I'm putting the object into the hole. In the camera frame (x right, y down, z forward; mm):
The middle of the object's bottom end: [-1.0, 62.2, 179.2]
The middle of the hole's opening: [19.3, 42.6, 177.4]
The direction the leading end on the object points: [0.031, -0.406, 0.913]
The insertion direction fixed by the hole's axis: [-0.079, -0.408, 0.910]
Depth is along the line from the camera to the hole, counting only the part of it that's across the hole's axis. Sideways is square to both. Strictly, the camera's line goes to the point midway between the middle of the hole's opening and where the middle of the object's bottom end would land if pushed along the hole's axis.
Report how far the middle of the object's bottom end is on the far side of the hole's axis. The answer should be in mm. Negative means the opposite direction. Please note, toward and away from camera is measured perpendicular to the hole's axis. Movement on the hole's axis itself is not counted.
+15.0
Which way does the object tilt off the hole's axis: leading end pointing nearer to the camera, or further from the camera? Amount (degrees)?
1 deg further
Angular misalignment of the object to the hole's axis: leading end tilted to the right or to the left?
Right
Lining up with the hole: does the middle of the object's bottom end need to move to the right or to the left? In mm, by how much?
23.5 mm right
